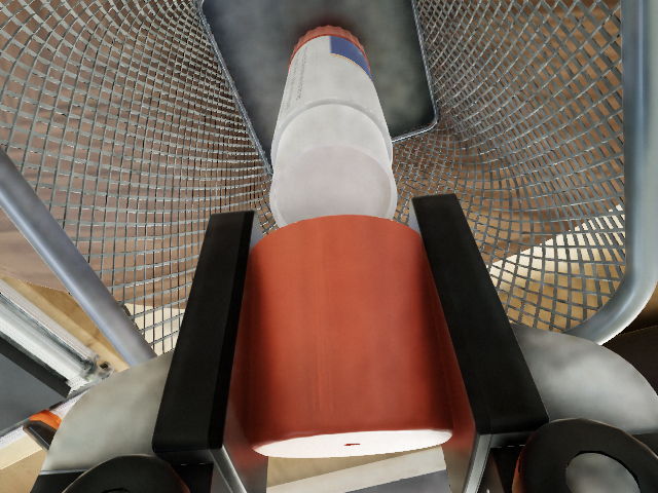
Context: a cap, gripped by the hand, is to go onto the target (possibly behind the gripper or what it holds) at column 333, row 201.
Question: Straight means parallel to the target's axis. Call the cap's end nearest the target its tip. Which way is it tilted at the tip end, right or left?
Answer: left
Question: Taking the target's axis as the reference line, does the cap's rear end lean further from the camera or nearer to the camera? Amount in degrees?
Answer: 27 degrees further
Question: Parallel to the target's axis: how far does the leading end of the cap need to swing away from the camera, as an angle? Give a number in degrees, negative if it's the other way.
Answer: 27
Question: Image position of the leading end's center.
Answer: (338, 261)
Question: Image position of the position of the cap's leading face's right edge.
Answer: (426, 255)
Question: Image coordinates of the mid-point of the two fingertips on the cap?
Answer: (337, 250)
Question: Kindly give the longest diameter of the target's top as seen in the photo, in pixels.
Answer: 128
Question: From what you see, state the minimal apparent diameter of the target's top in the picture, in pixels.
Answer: 112
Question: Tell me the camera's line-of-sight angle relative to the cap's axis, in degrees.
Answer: 63
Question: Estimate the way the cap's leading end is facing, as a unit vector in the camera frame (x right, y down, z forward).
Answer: [-0.06, -0.88, 0.48]
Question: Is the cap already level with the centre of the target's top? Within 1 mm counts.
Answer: no
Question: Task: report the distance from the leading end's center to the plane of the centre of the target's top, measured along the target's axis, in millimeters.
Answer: 17.5
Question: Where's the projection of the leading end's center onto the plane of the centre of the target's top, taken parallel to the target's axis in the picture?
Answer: (335, 204)
